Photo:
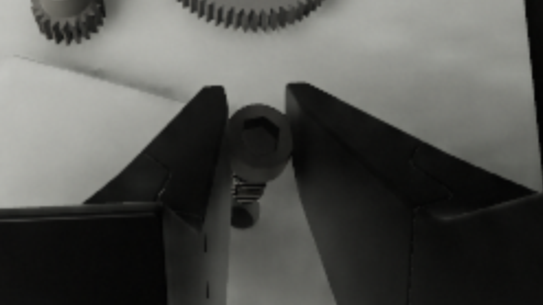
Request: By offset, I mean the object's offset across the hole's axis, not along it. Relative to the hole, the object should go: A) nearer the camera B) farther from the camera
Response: A
